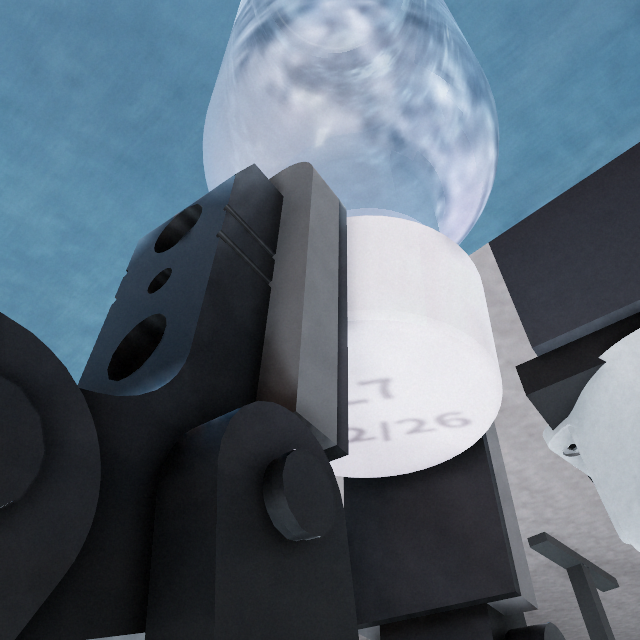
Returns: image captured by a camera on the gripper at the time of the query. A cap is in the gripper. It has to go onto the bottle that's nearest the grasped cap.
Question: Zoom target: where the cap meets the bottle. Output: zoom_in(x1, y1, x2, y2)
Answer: zoom_in(140, 140, 520, 520)
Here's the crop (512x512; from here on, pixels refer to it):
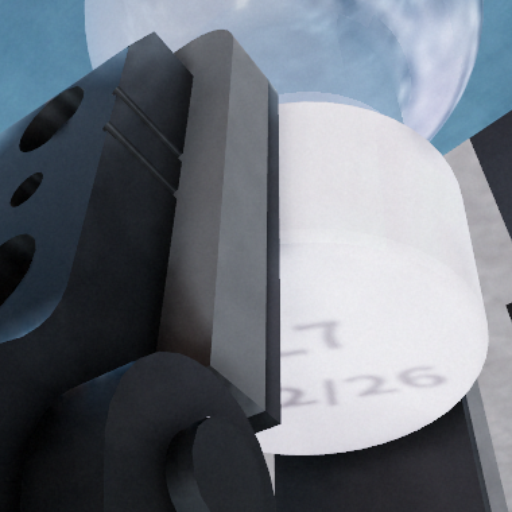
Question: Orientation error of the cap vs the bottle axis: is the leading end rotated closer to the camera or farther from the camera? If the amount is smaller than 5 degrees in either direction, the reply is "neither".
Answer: neither
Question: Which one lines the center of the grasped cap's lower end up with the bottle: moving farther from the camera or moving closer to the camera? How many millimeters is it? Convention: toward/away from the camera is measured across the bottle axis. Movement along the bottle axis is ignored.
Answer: 2 mm farther
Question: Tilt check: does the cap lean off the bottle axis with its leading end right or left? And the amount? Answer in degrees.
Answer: 3 degrees right
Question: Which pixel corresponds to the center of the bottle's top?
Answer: (298, 191)
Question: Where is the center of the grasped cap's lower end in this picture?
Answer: (303, 229)
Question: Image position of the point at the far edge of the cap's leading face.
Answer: (316, 326)
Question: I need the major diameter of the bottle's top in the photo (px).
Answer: 234
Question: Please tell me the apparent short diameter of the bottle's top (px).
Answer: 179
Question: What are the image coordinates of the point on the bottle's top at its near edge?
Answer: (285, 92)
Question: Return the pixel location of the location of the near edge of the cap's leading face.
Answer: (285, 101)
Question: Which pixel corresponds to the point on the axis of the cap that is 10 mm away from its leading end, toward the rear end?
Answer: (306, 304)
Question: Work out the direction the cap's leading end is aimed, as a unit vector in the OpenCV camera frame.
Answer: [0.02, -0.71, 0.70]
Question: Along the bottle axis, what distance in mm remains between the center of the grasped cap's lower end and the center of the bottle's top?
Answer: 8 mm
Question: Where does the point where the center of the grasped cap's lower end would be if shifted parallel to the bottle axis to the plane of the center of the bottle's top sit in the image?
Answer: (296, 179)
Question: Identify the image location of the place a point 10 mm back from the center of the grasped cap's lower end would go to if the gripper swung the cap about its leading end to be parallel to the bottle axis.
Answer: (312, 301)
